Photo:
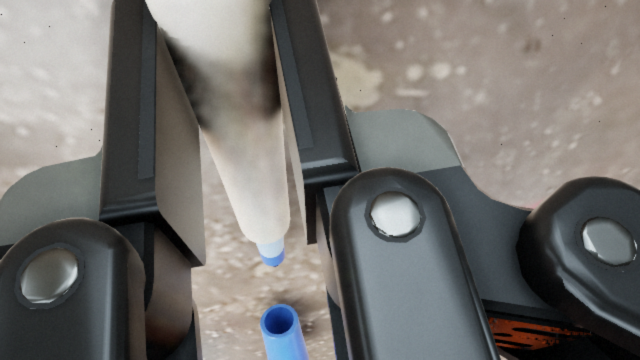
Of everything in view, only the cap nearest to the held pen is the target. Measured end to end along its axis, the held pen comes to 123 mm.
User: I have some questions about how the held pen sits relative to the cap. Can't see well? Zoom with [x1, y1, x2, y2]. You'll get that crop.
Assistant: [210, 190, 380, 360]
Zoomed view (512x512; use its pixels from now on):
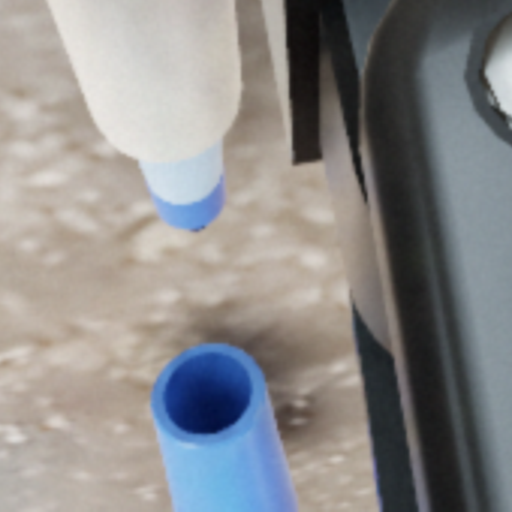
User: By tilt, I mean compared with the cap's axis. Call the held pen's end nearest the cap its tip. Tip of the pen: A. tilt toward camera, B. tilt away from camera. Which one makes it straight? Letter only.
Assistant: A
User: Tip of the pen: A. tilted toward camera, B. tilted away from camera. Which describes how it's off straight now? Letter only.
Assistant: B
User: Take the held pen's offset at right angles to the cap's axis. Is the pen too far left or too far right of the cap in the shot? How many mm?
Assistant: Right, 3 mm
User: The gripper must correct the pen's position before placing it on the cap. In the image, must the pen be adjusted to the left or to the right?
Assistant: To the left
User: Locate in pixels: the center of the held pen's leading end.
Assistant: [197, 224]
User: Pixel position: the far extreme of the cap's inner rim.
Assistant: [199, 354]
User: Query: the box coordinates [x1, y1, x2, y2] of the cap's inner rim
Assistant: [164, 352, 251, 434]
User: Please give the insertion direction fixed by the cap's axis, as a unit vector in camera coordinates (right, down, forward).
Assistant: [0.06, 0.75, 0.66]
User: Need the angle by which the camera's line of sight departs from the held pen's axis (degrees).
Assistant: 25.3
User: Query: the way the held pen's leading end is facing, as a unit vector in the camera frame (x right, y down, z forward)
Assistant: [0.01, 0.59, 0.80]
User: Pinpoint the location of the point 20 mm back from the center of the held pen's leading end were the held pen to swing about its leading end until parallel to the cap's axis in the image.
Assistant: [169, 100]
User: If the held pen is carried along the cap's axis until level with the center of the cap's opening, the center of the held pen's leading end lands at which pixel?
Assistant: [233, 386]
